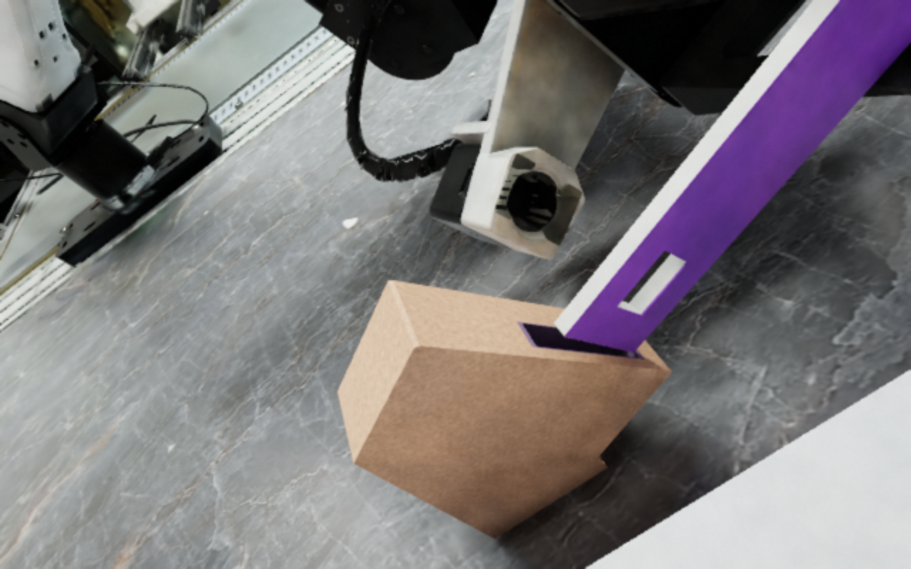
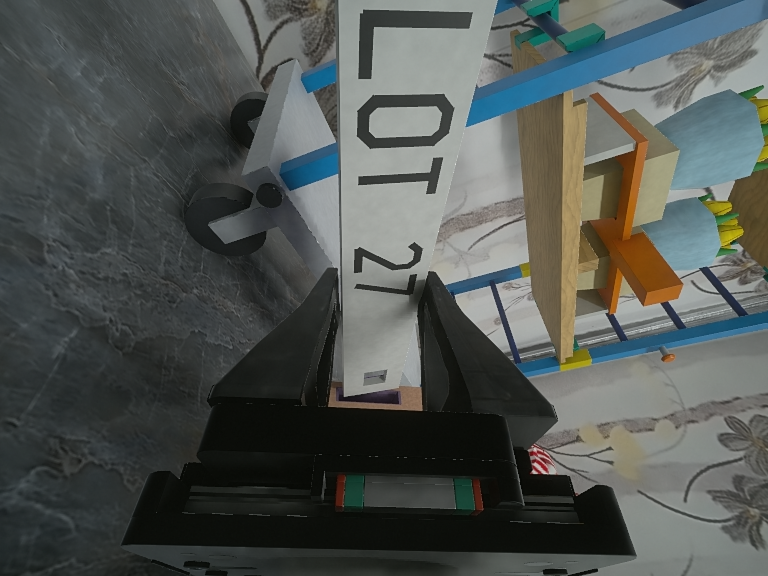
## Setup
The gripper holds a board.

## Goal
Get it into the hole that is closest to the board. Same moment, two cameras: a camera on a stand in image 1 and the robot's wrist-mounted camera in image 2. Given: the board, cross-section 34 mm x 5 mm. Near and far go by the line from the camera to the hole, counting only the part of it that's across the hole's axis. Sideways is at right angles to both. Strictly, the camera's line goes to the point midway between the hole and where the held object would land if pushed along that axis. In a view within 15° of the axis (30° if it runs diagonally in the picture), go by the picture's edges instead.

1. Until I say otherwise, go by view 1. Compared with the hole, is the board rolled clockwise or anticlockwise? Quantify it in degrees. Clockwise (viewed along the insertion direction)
Anticlockwise, 9°

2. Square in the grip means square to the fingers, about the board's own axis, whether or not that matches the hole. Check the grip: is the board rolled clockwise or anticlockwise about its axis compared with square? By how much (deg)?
Anticlockwise, 12°

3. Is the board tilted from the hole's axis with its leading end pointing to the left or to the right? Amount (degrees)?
Left, 4°

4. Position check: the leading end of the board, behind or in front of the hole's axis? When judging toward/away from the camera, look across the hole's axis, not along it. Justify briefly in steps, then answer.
View 1: leading end at (596, 339), hole at (584, 341)
View 2: leading end at (370, 388), hole at (369, 395)
Let g be the gap along the axis, d the offset away from view 1's camera, and s the offset to the right in view 1
s ≈ 2.2 mm
In view 1 it looks 2.2 mm out along the axis: 0.9 g + 0.44 d = 2.2
In view 2 it looks 4.2 mm out along the axis: 0.48 g - 0.79 d + 0.39 s = 4.2
Solving: g = 3.5 mm, d = -2.1 mm
=> In front

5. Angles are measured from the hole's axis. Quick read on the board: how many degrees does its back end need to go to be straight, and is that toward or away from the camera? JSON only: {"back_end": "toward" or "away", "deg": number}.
{"back_end": "toward", "deg": 10}

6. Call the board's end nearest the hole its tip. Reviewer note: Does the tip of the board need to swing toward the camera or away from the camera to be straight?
The tip needs to swing 10° away from the camera.

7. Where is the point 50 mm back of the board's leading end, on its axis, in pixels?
(734, 176)

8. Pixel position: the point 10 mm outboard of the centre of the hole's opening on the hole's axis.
(604, 313)

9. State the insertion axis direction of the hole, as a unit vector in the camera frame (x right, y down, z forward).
[-0.42, 0.78, 0.47]

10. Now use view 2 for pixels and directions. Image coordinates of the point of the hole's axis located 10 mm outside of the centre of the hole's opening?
(372, 388)

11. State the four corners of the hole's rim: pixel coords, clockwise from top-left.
(338, 387), (398, 391), (399, 404), (338, 400)

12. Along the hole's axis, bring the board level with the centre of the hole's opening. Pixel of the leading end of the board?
(369, 391)

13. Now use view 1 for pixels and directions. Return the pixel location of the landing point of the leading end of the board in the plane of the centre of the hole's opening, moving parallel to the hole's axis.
(589, 349)

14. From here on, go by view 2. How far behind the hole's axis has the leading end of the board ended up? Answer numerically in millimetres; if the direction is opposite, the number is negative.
+2.9
